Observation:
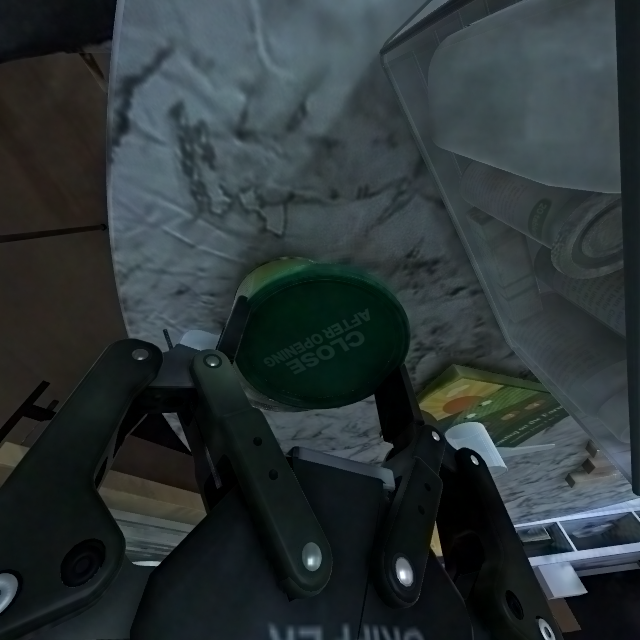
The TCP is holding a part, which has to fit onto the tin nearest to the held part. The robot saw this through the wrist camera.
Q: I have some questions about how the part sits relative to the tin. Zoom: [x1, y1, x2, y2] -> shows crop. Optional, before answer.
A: [170, 10, 550, 390]
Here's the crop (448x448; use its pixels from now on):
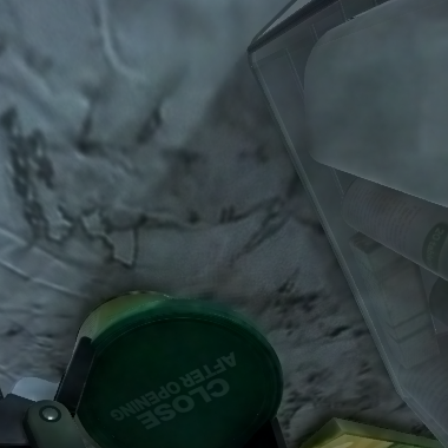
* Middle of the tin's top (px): [145, 424]
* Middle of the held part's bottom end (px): [178, 393]
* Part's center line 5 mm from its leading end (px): [178, 400]
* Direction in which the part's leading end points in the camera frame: [-0.04, -0.57, 0.82]
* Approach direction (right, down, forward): [-0.09, -0.61, 0.79]
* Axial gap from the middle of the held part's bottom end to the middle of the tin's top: 6.4 mm
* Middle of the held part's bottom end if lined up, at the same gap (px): [145, 434]
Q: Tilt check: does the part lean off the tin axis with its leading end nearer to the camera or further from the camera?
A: Further
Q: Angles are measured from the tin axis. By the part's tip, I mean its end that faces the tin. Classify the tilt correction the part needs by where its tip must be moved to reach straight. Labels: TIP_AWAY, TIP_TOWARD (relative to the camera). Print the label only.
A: TIP_TOWARD
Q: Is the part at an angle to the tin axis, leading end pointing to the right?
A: Yes
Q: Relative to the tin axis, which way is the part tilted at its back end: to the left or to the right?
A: Left
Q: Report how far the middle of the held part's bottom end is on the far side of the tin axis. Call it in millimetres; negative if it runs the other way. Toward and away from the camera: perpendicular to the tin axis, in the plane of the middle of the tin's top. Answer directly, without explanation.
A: -25.2
